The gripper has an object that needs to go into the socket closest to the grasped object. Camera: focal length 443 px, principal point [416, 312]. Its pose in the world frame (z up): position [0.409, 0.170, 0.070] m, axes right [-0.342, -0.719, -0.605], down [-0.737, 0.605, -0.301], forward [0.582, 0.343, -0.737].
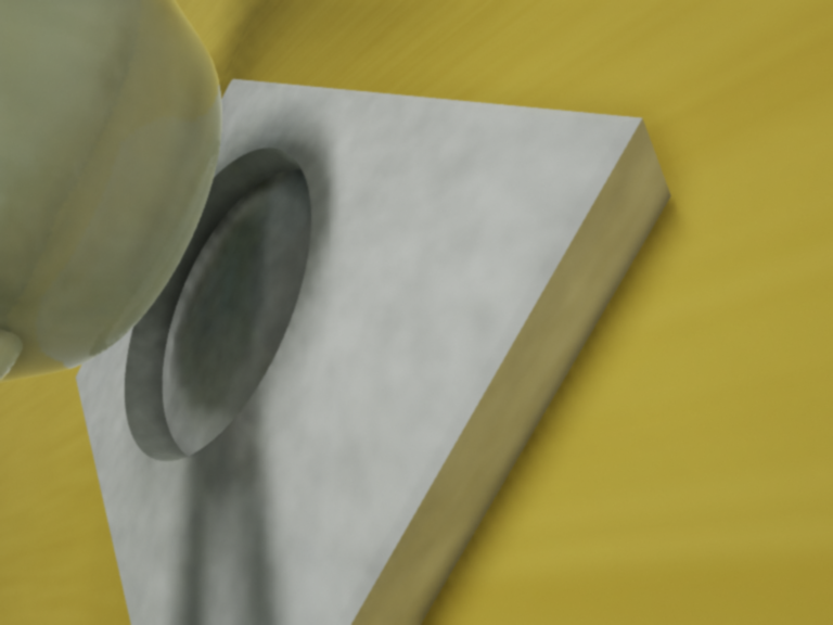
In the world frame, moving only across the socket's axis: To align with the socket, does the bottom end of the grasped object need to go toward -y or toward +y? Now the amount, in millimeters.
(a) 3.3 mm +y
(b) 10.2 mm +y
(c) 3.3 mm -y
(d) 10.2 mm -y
b
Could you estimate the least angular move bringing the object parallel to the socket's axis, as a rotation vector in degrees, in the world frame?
[0, 2, 0]
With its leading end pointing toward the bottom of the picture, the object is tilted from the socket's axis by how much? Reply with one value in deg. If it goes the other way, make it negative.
-1
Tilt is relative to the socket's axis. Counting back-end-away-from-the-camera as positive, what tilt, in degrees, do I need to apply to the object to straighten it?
2 degrees
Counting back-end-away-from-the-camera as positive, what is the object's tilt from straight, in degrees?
-2 degrees
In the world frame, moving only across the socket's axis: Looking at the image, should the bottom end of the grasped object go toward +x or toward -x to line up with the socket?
-x
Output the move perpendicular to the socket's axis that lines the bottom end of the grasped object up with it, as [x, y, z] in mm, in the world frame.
[-7.8, 10.2, 0.0]
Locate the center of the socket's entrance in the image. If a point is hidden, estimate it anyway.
[203, 292]
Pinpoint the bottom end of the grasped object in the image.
[144, 211]
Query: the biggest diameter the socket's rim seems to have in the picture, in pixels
334
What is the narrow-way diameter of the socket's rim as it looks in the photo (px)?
146
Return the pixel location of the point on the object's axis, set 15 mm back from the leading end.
[66, 178]
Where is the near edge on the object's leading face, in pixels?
[203, 226]
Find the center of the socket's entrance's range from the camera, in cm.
12.8 cm
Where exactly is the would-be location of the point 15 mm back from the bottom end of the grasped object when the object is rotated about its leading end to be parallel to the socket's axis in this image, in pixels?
[66, 177]
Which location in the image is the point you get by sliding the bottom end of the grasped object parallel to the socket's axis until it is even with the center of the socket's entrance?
[223, 246]
